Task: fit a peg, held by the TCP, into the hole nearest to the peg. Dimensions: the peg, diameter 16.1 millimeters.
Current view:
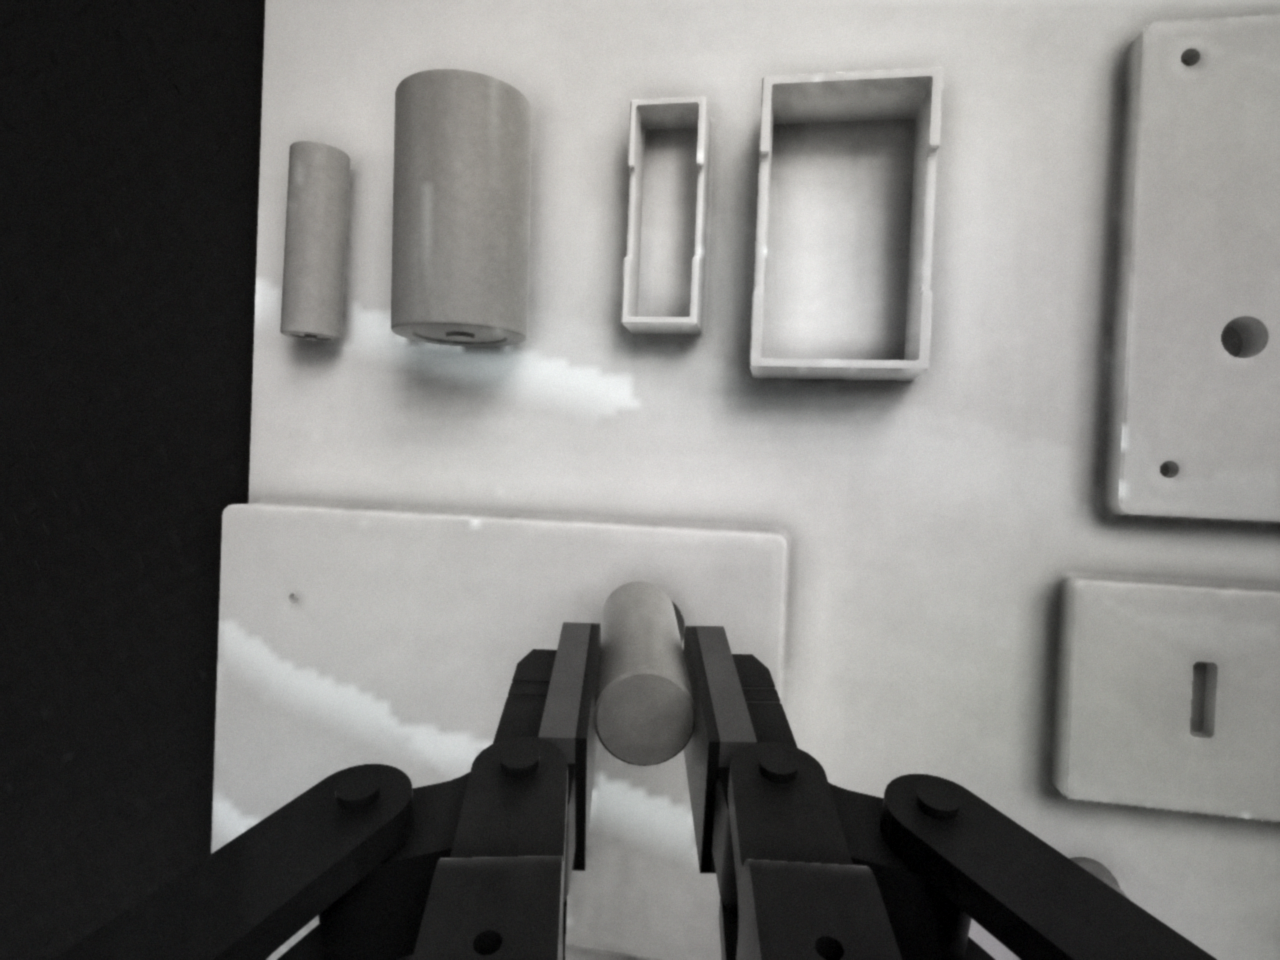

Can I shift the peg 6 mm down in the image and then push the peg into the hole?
No. Tilt the peg's back end 12° left and 8° up in the image, pivoting on its leading end. Then make that move, and guide it straight in.

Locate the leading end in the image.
(638, 615)

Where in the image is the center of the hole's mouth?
(649, 627)

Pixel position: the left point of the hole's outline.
(615, 626)

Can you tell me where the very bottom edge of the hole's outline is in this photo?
(649, 662)

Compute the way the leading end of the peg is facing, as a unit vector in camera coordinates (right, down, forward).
[-0.02, -0.15, 0.99]

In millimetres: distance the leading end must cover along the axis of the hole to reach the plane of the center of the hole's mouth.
16 mm

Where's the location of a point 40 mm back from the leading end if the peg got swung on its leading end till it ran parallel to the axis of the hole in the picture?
(594, 659)

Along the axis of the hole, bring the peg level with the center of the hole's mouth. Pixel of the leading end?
(650, 603)

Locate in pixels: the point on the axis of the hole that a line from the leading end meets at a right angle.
(637, 642)
